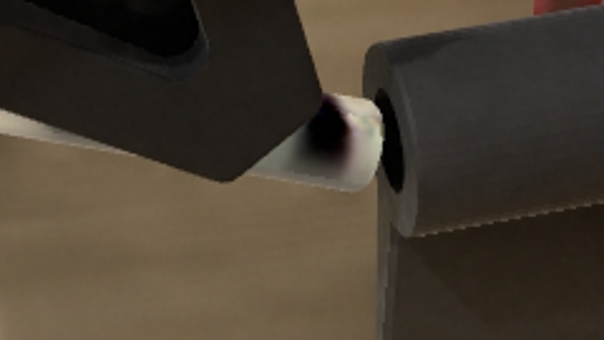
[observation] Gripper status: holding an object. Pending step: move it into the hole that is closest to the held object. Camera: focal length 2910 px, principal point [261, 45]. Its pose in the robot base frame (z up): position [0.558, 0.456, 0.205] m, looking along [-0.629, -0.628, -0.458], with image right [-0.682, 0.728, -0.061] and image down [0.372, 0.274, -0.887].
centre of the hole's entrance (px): [389, 140]
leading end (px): [374, 148]
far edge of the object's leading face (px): [357, 149]
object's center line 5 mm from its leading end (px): [332, 141]
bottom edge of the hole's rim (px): [398, 194]
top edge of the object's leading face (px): [379, 102]
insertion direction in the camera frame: [0.97, -0.16, 0.19]
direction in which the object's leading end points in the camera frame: [0.93, 0.17, 0.32]
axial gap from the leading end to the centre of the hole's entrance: 2.4 mm
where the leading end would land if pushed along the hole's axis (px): [395, 144]

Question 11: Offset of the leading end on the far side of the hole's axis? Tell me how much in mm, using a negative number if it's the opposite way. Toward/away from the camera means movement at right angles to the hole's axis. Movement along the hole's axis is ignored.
-2.6

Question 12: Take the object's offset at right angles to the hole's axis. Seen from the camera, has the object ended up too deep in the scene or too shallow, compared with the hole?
Too shallow

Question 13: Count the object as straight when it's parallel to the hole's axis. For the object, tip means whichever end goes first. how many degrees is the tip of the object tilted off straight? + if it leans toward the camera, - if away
-10°

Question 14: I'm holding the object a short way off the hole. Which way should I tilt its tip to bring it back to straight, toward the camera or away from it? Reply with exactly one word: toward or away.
toward

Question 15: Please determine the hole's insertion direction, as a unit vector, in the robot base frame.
[-0.84, 0.54, 0.00]

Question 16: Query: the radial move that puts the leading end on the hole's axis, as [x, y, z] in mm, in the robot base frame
[-1.4, -2.1, -0.8]

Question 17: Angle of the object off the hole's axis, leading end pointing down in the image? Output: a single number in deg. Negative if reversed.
18
